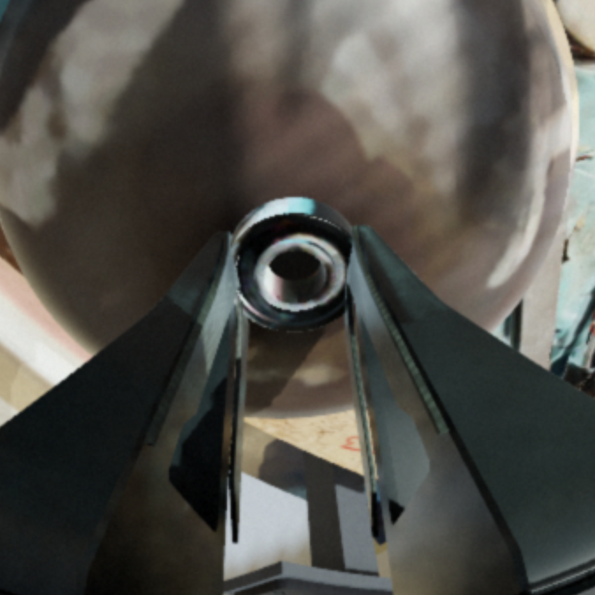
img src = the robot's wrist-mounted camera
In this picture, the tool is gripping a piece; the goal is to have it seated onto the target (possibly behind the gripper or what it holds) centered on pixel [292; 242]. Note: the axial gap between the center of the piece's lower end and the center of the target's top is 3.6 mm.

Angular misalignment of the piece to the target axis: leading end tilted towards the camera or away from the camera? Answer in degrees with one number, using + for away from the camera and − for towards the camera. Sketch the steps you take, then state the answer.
If it were straight, the piece would be seen about 33° from end-on
It's seen about 28° from end-on
Its rear end leans 33 - 28 = 5° towards the camera, so its leading end points away from the camera
Answer: 5

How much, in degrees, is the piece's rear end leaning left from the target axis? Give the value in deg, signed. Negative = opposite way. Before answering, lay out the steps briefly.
Leading end at [293, 256]
10 mm back along its center line: [295, 280]
If it were straight, that would be at [296, 283]
The difference has a component of 0.3 px left
At about 5.13 px/mm, that's 0.3 / 5.13 = 0.1 mm
Its rear end leans asin(0.1 / 10) = 1° that way, so its leading end points right
Answer: 1

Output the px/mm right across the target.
4.6

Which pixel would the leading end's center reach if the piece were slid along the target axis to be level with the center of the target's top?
[293, 248]
